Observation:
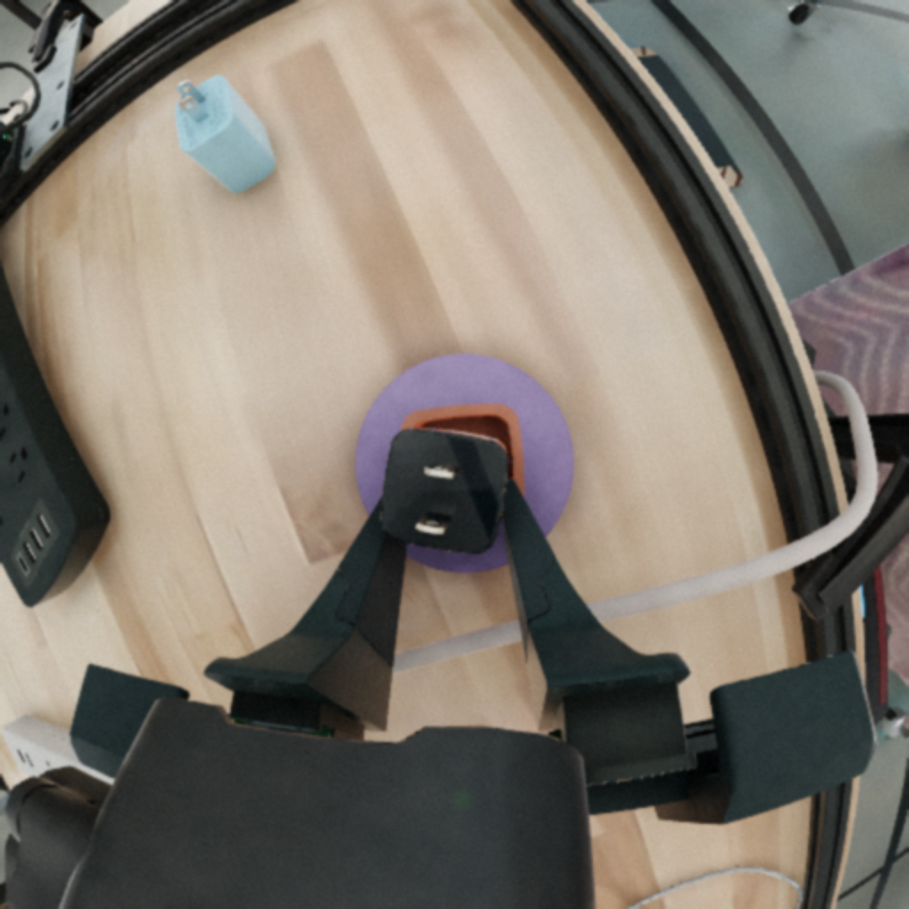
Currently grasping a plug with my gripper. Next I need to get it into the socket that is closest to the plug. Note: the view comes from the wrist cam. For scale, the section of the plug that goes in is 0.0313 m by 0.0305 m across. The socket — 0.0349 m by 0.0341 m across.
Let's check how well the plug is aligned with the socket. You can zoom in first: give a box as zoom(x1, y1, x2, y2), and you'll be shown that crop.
zoom(370, 320, 620, 570)
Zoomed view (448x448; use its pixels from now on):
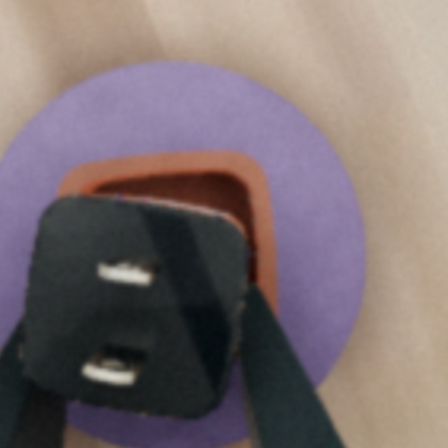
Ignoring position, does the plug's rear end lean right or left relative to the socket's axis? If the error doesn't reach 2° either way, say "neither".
neither
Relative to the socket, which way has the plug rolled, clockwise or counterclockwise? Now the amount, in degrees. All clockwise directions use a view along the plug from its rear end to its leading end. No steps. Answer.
Clockwise, 14°
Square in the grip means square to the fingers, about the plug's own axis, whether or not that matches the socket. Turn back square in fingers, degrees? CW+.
-14°
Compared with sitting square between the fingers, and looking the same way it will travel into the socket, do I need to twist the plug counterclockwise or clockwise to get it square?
counterclockwise
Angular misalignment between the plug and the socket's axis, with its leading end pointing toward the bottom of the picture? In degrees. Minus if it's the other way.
-1
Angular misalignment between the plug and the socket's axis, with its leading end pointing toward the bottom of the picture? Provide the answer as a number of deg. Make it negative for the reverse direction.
-1
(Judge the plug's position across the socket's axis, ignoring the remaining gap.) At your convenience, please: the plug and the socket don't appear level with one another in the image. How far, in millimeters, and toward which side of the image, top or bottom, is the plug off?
Toward the bottom, 4.0 mm
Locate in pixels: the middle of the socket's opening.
x=166, y=259
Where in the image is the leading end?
x=156, y=282
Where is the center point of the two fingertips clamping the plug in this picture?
x=149, y=311
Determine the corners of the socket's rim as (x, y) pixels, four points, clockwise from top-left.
x=70, y=177, x=251, y=164, x=263, y=342, x=83, y=352
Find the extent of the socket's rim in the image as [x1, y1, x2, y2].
[70, 164, 263, 352]
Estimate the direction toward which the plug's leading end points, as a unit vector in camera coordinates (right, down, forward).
[0.10, -0.05, 0.99]
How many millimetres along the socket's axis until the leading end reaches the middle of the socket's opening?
Can't tell exactly when looking along the axis: roughly 0 to 16 mm. A look from the side would help.
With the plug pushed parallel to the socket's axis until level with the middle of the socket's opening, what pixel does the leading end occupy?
x=158, y=280
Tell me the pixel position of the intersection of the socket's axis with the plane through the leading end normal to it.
x=164, y=260
